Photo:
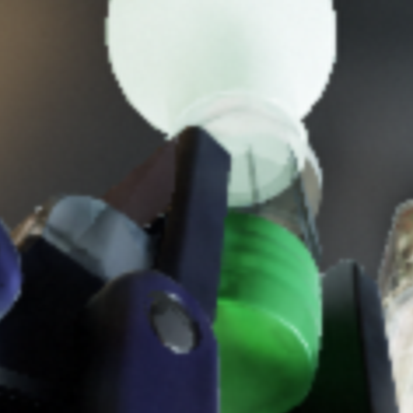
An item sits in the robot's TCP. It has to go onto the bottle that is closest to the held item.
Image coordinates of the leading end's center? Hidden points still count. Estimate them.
x=228, y=280

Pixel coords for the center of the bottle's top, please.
x=251, y=258

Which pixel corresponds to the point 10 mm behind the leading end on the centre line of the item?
x=221, y=330

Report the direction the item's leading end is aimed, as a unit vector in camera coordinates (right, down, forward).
[0.01, -0.56, 0.83]

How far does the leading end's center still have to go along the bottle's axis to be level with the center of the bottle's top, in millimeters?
4 mm

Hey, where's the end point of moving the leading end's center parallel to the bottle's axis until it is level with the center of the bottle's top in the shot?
x=226, y=260

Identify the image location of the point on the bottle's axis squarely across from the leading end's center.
x=253, y=278

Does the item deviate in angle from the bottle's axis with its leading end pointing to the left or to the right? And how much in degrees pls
right, 8 degrees

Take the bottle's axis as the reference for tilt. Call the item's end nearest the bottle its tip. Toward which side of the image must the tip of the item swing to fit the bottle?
Left

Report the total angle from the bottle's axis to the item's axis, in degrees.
9 degrees
